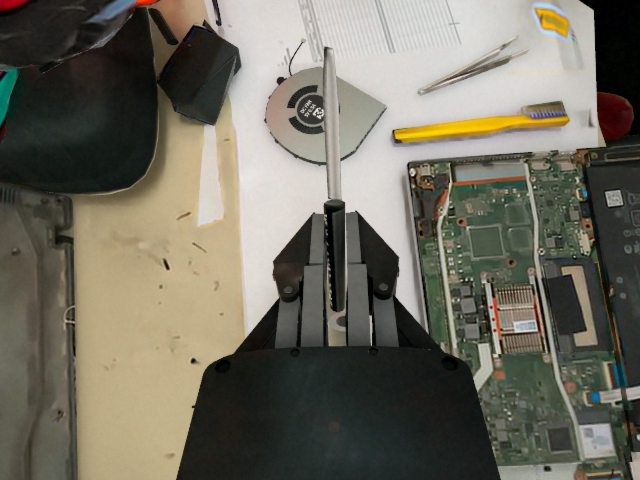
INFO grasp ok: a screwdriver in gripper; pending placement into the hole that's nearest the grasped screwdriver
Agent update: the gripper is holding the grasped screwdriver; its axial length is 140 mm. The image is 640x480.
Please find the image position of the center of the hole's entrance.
(344, 321)
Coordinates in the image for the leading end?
(337, 305)
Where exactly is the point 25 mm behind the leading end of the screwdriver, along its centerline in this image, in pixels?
(336, 273)
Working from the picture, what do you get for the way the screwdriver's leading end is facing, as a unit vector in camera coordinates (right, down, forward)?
[0.05, 0.82, 0.58]
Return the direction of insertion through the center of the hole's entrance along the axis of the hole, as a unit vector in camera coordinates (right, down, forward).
[0.05, 0.92, 0.39]
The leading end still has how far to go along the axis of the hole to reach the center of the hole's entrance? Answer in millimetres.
13 mm
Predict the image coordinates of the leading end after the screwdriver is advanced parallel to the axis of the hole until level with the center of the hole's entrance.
(338, 323)
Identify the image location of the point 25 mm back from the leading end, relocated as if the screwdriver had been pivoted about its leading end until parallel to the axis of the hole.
(336, 268)
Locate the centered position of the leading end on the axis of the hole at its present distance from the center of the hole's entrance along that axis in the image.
(344, 303)
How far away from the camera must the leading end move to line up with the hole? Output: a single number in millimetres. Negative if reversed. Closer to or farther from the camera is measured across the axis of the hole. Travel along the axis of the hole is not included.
+3
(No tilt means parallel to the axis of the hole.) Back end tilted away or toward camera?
toward
